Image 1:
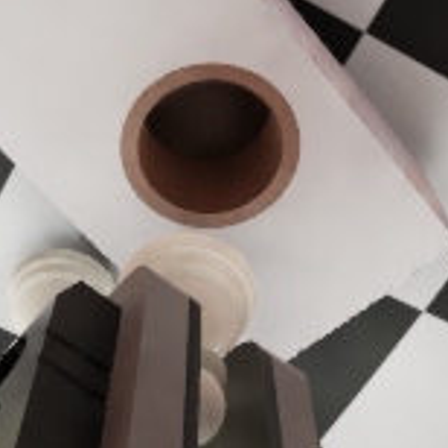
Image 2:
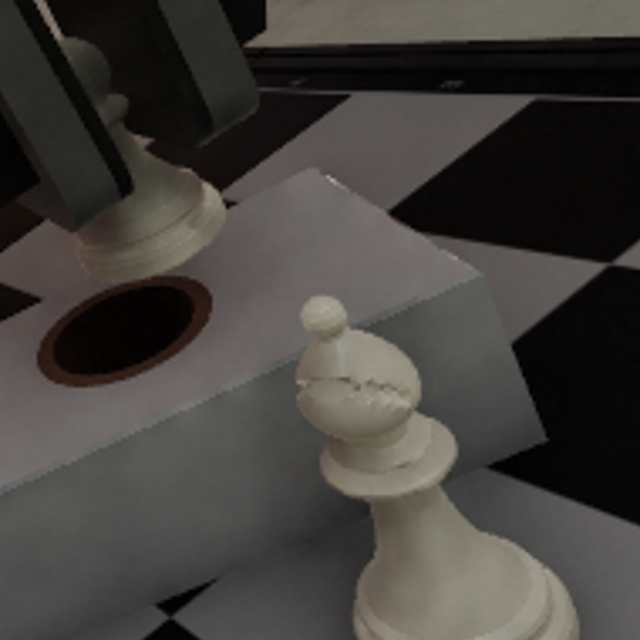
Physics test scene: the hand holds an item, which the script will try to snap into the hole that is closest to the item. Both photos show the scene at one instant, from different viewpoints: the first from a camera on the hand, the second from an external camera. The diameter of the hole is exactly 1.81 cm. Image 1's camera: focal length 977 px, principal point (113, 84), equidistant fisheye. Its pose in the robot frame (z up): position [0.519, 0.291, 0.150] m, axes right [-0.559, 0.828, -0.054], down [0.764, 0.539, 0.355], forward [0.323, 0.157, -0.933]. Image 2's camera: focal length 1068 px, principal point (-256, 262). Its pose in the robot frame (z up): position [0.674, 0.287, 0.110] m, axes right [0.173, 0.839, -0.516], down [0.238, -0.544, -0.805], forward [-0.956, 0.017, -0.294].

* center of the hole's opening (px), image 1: (210, 148)
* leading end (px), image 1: (186, 289)
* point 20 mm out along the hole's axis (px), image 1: (217, 228)
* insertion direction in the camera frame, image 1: [0.05, -0.35, 0.93]
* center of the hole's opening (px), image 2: (121, 329)
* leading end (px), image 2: (154, 242)
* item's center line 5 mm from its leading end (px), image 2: (136, 206)
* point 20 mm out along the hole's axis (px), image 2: (52, 197)
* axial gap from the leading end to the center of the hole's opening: 13.6 mm
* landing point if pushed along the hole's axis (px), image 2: (202, 338)
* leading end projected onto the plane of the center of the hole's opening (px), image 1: (185, 232)
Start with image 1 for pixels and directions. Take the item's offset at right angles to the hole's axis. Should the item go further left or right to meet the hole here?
right
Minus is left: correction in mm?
3.8 mm
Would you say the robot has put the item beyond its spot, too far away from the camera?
Yes
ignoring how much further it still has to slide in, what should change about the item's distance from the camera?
make it closer
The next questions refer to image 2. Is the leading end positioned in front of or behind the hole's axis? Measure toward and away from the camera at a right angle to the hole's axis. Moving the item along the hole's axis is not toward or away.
in front
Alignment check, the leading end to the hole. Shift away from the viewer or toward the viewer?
away
